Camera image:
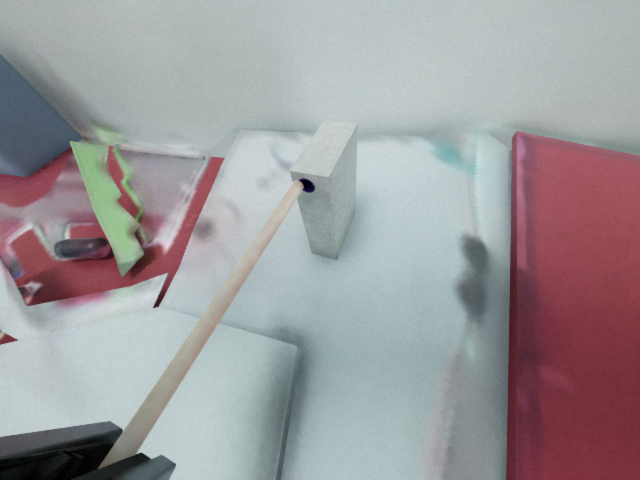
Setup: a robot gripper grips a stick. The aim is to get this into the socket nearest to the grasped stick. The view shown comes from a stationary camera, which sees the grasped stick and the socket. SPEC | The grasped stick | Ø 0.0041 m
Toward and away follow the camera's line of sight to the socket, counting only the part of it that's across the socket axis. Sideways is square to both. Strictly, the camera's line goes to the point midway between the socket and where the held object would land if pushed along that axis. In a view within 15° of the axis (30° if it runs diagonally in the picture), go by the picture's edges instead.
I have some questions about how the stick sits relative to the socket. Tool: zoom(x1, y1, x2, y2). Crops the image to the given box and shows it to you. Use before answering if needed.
zoom(240, 170, 340, 270)
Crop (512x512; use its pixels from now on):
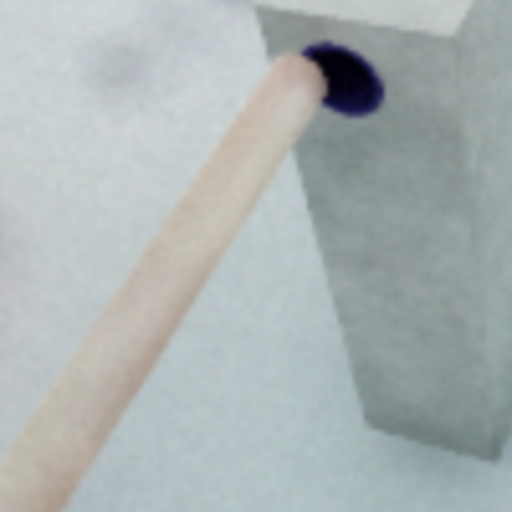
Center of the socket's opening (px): [340, 80]
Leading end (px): [302, 74]
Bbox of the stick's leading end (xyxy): [274, 49, 329, 97]
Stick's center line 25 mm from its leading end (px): [120, 351]
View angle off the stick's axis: 50°
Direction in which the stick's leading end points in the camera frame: [0.37, -0.77, 0.51]
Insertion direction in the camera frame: [0.36, -0.78, 0.51]
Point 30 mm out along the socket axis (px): [134, 423]
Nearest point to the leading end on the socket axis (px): [330, 97]
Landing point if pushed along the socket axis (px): [312, 57]
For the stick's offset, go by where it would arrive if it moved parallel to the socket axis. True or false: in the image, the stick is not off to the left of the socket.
False
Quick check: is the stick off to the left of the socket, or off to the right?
It's off to the left.
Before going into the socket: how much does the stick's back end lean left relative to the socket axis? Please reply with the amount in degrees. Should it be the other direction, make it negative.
1
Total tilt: 1°
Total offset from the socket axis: 2.5 mm
